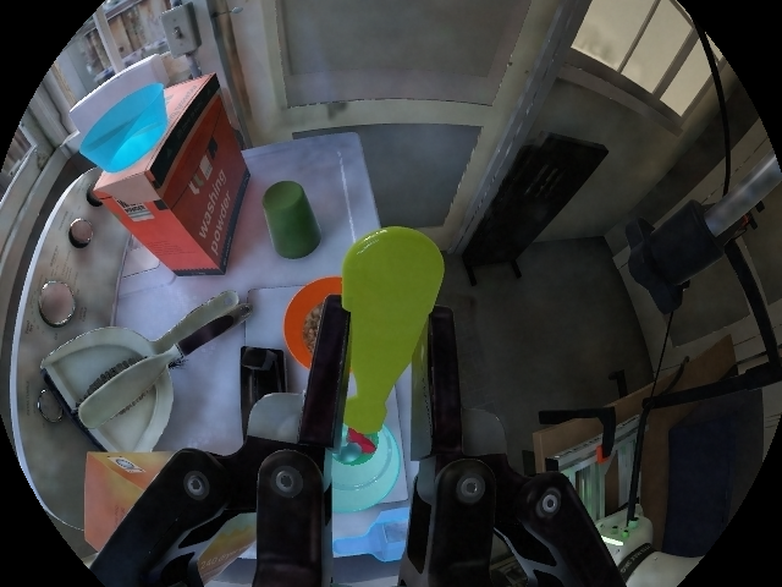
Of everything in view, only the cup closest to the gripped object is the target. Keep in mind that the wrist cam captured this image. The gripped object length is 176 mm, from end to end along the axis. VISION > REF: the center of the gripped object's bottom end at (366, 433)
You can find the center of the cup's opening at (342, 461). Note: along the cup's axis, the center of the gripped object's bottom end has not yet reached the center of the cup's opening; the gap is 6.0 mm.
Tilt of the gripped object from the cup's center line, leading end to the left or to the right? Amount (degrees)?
3 degrees left
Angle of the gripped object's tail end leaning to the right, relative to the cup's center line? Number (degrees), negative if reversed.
3
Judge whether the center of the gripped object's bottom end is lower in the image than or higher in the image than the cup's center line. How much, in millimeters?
23 mm higher
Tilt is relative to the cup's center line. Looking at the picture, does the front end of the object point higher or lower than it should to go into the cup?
lower
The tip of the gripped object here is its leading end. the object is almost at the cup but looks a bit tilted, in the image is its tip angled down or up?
its tip is angled down.
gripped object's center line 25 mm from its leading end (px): (367, 426)
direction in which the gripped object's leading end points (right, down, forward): [-0.13, 0.64, 0.76]
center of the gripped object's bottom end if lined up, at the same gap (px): (341, 462)
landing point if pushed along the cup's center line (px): (366, 432)
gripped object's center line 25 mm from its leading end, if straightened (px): (366, 437)
